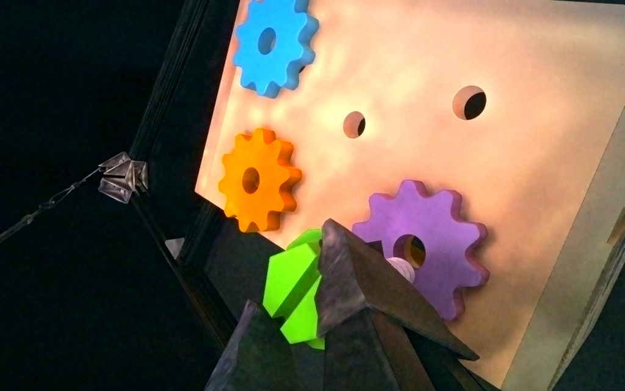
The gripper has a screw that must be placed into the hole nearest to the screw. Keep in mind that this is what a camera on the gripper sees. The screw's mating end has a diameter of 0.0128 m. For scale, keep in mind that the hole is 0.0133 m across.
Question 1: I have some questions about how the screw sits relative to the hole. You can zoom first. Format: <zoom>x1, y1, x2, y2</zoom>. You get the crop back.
<zoom>330, 200, 460, 330</zoom>
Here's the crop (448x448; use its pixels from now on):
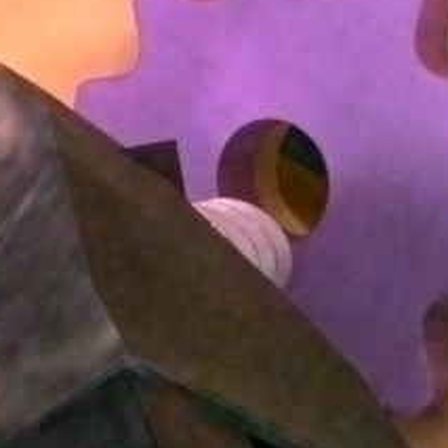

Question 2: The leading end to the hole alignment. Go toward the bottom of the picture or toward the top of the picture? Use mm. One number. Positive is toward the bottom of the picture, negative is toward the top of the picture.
-6.7

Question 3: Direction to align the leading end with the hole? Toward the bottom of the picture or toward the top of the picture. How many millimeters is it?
6.7 mm up

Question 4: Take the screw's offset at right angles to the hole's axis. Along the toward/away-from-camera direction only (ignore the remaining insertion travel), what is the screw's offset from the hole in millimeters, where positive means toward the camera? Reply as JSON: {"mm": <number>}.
{"mm": -4.0}

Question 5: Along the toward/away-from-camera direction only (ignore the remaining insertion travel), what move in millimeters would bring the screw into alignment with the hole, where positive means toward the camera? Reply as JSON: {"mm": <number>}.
{"mm": 4.0}
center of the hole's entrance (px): x=270, y=181
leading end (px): x=247, y=250
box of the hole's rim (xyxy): [216, 119, 327, 244]
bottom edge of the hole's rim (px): x=283, y=244
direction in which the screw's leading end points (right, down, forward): [0.62, 0.04, 0.79]
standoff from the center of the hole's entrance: 0.8 mm
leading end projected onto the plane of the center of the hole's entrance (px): x=251, y=249
